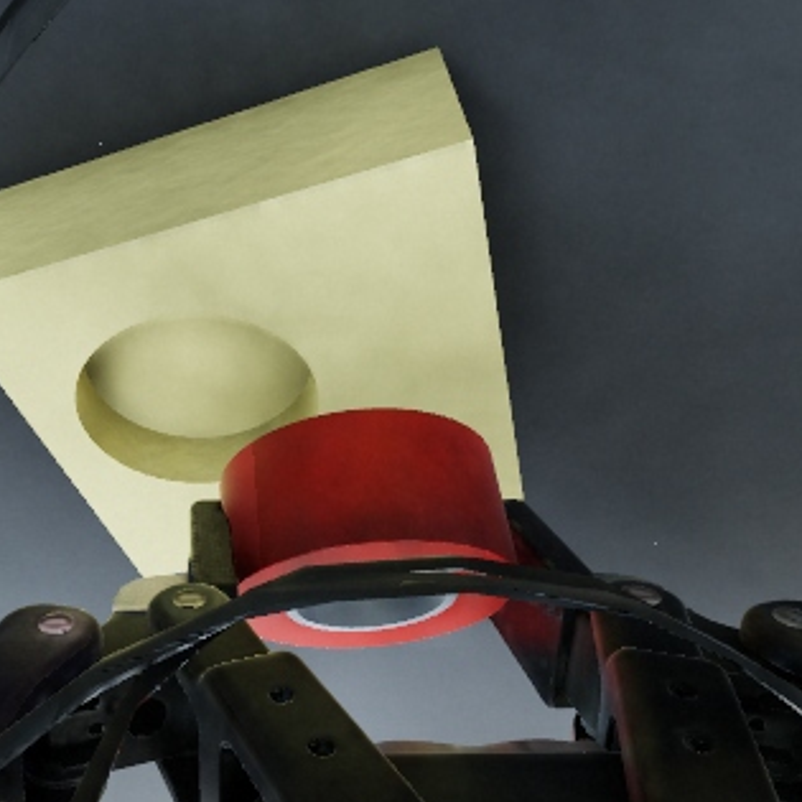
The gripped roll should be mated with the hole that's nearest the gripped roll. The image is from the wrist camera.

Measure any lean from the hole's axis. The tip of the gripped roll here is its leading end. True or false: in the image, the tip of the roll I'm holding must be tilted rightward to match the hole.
True
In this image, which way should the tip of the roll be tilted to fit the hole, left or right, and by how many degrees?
Right, 2 degrees
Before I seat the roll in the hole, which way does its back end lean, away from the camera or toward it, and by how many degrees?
Away from the camera, by 10 degrees.
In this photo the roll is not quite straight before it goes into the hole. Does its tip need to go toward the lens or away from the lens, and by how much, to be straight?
Away from the lens, 10°
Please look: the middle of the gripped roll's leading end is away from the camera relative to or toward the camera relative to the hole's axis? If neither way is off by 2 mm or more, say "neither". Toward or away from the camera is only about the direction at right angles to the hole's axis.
toward
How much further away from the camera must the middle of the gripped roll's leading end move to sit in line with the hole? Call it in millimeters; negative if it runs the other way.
+3.4
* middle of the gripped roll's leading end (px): (353, 481)
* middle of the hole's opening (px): (196, 407)
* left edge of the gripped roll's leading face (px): (219, 490)
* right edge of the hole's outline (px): (318, 401)
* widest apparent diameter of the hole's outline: 244 px
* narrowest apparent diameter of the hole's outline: 168 px
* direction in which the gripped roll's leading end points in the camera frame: [-0.03, -0.85, 0.53]
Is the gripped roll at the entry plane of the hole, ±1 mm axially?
no
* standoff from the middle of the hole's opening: 24.9 mm
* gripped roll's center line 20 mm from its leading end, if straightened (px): (364, 569)
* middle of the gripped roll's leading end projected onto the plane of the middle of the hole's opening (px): (341, 388)
